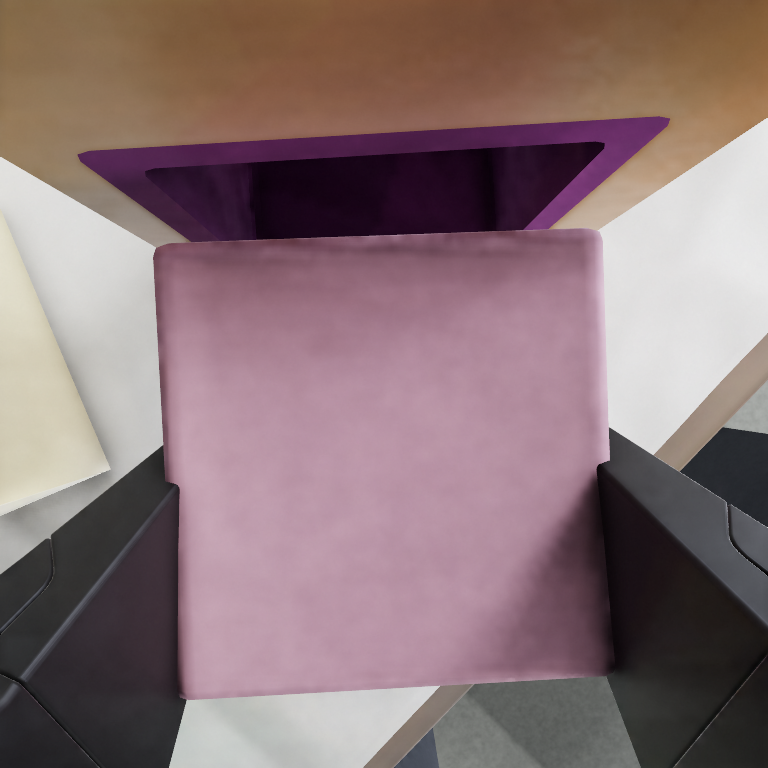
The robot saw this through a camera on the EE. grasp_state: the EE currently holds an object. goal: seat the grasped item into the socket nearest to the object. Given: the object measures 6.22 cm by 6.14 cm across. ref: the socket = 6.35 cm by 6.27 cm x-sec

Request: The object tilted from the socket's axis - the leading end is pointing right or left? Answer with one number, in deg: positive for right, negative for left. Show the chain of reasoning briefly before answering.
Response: Leading end at x=377, y=276
50 mm back along its center line: x=388, y=529
If it were straight, that would be at x=394, y=530
The difference has a component of 6.0 px left
At about 5.05 px/mm, that's 6.0 / 5.05 = 1.2 mm
Its tail end leans asin(1.2 / 50) = 1° that way, so its leading end points right
Answer: 1
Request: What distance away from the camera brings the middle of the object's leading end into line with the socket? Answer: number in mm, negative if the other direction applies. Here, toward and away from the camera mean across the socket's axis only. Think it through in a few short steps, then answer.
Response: Leading end at x=377, y=276, socket at x=376, y=228
Gap along the axis ≈ 9.7 mm
Pushed straight in, it lands at x=374, y=227
Its miss has a component of 1.0 px towards the camera
Scale that way ≈ 1.55 px/mm
Offset = 1.0 / 1.55 = 0.6 mm
Answer: 0.6
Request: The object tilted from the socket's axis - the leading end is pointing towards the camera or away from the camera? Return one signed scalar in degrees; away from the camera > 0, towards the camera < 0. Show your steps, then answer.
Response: If it were straight, the object would be seen about 78° from end-on
It's seen about 79° from end-on
Its tail end leans 79 - 78 = 1° away from the camera, so its leading end points towards the camera
Answer: -1
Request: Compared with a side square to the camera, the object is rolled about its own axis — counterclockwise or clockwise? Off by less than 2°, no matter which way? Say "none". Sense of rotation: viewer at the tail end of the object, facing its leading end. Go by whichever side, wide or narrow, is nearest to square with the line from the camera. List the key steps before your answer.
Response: Across its leading end, its midline runs from x=221, y=282 to x=531, y=270
Square to the camera, that would run from x=221, y=283 to x=532, y=270
So it's rolled about 1° clockwise
Answer: none
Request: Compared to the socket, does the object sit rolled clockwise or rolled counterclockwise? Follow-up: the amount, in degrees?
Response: 1° clockwise
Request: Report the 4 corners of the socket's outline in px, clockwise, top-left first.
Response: x=137, y=169, x=611, y=140, x=496, y=257, x=257, y=272
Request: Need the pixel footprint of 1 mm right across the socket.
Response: 5.1
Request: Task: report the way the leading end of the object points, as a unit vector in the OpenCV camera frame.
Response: [-0.04, -1.00, -0.03]
